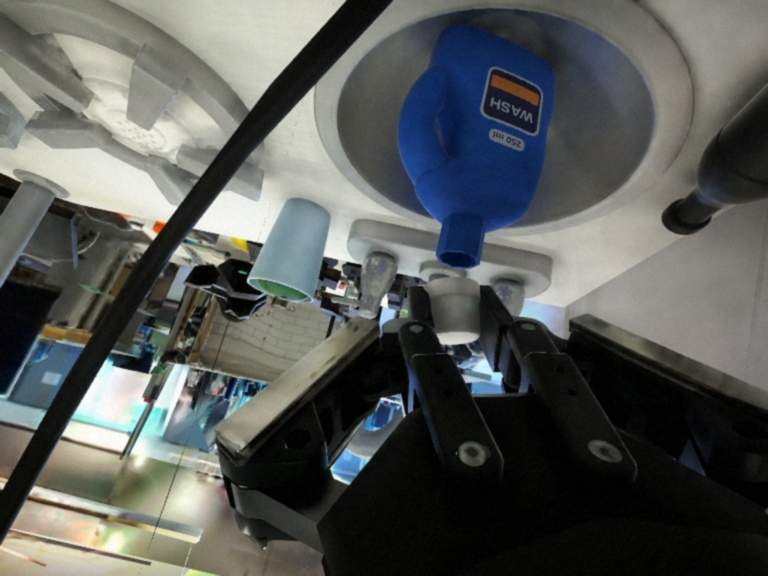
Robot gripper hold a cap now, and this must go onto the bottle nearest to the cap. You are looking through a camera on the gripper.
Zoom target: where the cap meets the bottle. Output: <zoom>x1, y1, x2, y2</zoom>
<zoom>380, 210, 540, 370</zoom>
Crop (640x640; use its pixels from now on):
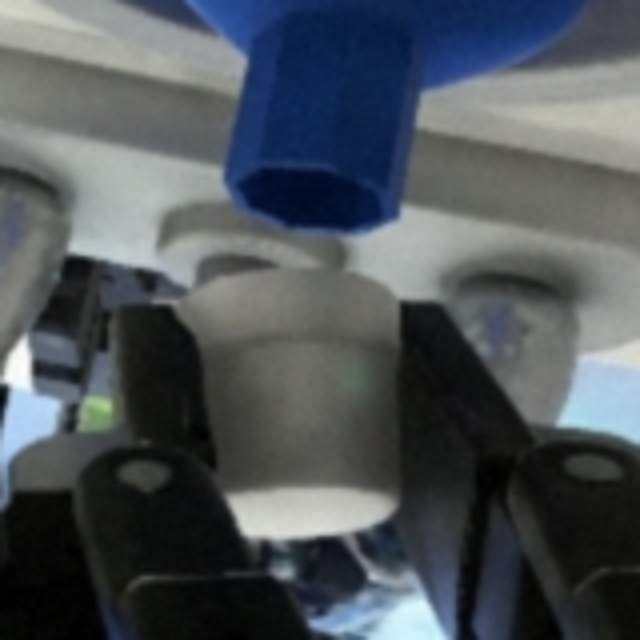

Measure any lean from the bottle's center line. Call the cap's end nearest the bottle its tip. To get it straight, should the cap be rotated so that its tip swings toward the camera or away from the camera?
Toward the camera

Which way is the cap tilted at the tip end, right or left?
Left

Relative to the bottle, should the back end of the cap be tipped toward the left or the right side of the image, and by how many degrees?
Toward the left side, 14 degrees

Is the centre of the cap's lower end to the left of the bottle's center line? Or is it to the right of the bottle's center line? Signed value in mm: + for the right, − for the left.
-0.7

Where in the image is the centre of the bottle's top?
(309, 200)

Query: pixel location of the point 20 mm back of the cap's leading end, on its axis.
(295, 487)

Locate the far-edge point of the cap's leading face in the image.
(275, 355)

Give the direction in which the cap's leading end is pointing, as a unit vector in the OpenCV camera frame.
[0.00, -0.92, 0.39]

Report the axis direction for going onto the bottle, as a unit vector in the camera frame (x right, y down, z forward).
[0.23, -0.92, 0.31]

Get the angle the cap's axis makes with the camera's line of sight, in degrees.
67°

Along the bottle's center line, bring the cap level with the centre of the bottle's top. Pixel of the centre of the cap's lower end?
(304, 197)
